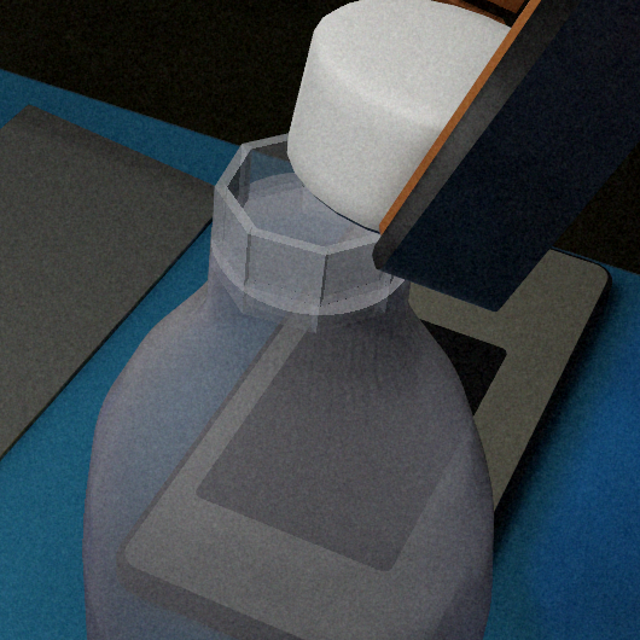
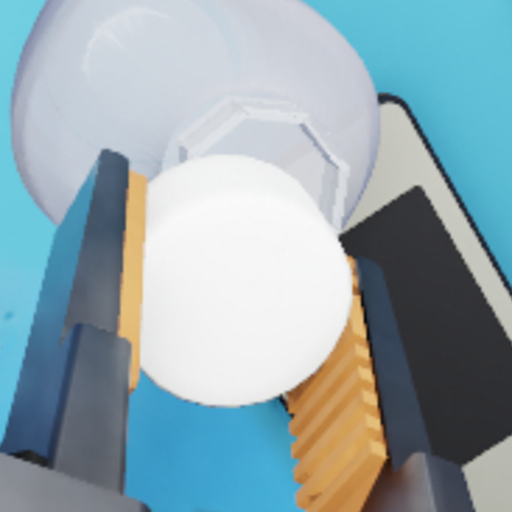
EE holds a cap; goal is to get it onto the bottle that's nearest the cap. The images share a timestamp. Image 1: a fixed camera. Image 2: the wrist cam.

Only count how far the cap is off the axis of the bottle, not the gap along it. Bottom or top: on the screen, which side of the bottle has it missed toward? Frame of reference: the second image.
bottom
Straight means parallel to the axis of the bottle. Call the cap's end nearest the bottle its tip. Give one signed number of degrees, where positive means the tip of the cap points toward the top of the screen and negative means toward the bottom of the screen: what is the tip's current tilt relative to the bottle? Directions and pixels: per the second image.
10
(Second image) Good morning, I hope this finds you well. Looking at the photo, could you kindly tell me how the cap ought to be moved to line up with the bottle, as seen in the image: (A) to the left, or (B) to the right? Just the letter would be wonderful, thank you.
B
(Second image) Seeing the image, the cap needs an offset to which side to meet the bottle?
The right
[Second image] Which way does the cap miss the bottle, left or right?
left
